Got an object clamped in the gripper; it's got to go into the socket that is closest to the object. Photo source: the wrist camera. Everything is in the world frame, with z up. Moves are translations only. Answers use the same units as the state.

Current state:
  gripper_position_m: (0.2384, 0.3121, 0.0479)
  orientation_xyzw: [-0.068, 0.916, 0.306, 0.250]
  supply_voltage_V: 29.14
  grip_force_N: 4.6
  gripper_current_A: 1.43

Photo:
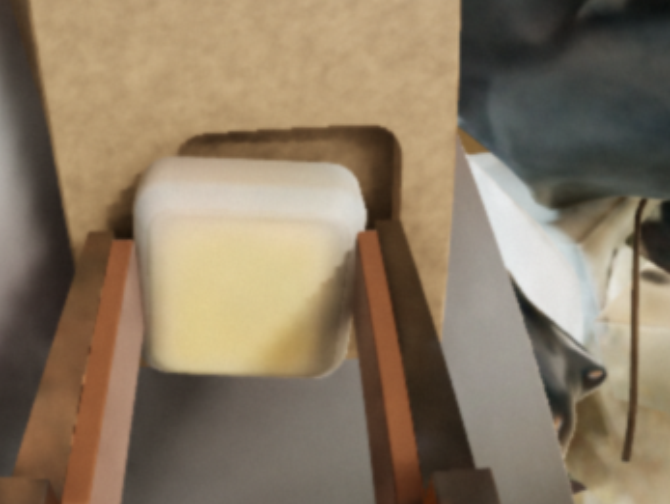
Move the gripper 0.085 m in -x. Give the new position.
(0.1534, 0.3121, 0.0479)
